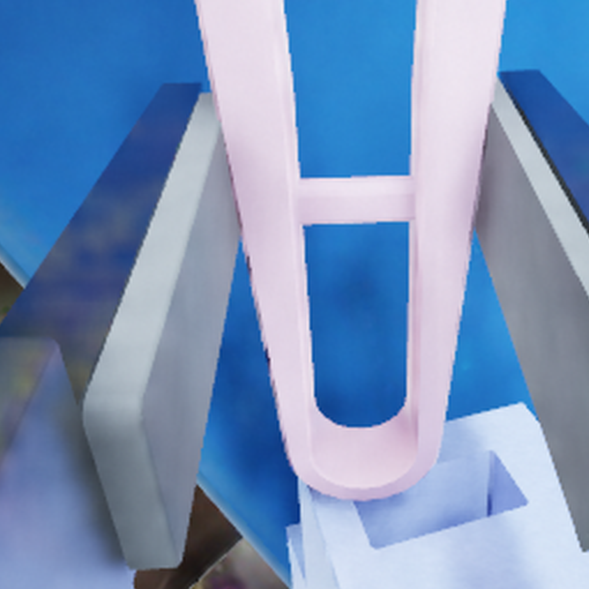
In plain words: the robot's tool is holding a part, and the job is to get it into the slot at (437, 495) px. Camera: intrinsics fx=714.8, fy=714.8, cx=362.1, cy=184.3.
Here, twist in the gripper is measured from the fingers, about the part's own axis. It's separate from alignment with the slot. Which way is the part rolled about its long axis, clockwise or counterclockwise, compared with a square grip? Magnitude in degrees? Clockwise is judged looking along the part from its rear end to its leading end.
Clockwise, 1°
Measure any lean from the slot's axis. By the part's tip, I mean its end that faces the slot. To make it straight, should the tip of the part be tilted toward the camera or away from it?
The tip should be tilted 8° toward the camera.
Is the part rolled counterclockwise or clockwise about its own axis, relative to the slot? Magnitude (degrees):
Clockwise, 16°
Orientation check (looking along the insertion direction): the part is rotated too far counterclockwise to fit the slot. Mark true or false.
False
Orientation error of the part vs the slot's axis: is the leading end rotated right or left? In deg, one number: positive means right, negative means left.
-1
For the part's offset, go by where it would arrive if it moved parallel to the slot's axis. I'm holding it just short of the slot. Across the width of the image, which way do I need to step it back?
To the right.
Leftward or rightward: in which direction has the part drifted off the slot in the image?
Leftward
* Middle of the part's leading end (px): (363, 471)
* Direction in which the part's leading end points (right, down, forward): [0.02, 0.87, 0.50]
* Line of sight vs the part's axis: 38°
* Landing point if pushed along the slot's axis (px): (363, 484)
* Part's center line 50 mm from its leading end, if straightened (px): (350, 122)
